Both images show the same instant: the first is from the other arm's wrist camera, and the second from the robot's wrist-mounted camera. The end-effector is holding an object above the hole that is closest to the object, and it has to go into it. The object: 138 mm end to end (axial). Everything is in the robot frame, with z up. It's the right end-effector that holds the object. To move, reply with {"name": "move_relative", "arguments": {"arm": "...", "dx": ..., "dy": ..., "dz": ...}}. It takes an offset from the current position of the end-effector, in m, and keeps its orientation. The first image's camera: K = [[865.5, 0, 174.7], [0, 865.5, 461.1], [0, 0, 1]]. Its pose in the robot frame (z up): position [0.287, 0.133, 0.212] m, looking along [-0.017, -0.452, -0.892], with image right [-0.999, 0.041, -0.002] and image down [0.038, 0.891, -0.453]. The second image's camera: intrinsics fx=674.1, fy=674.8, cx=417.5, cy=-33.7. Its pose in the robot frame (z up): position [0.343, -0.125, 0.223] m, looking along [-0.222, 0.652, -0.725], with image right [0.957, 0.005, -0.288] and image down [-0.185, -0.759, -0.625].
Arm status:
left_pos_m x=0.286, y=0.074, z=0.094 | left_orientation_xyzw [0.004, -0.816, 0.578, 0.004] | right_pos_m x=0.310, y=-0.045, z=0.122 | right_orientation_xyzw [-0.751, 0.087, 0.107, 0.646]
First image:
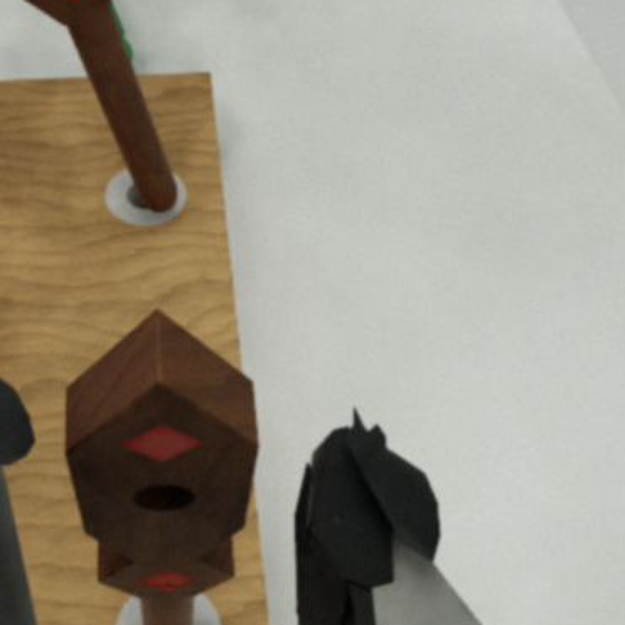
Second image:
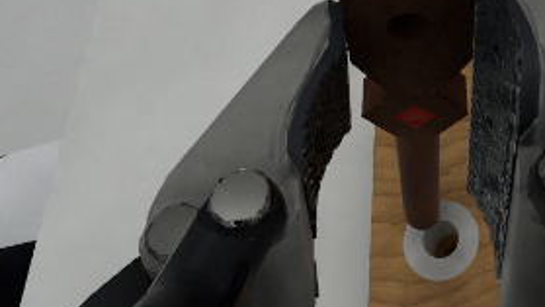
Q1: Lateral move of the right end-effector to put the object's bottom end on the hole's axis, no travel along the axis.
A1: {"name": "move_relative", "arguments": {"arm": "right", "dx": 0.005, "dy": -0.006, "dz": 0.000}}

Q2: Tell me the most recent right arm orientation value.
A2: [-0.751, 0.087, 0.107, 0.646]

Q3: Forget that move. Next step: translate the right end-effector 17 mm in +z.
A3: {"name": "move_relative", "arguments": {"arm": "right", "dx": 0.000, "dy": 0.000, "dz": 0.017}}
